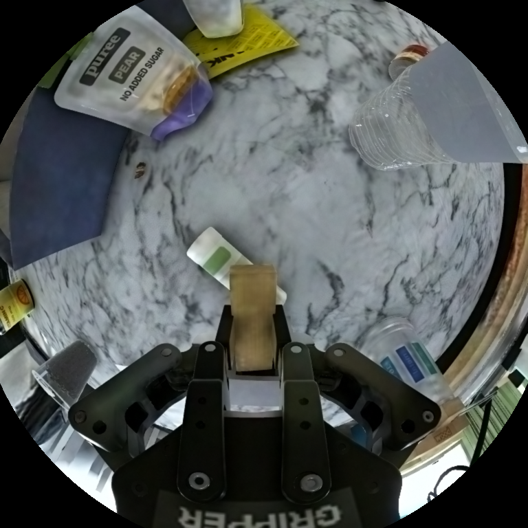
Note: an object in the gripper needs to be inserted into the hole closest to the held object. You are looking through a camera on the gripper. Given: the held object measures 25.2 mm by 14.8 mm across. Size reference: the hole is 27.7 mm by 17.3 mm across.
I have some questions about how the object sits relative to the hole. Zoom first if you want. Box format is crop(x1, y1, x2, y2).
crop(150, 200, 340, 390)
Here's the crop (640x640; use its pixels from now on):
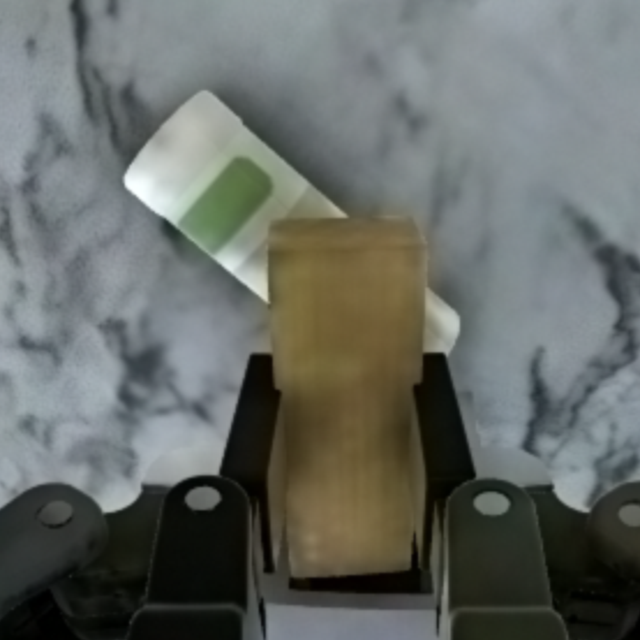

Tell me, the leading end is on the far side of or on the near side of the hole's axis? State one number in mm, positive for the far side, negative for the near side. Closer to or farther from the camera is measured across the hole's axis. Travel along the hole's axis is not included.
0

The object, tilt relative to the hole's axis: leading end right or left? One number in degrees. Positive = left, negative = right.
1

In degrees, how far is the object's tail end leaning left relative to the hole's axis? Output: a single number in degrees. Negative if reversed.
-1

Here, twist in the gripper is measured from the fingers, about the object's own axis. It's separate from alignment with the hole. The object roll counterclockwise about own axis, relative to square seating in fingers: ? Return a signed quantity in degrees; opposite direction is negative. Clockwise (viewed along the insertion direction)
5

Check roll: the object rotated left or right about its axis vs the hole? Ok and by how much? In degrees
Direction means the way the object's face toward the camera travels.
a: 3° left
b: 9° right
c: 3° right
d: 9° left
b
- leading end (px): (348,551)
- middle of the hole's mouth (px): (362,560)
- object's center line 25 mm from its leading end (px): (346,467)
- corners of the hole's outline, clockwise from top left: (304,530), (424,534), (426,591), (295,586)
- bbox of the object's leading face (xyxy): [290, 524, 410, 579]
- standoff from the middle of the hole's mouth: 3 mm
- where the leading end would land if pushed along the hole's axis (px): (348,560)
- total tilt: 1°
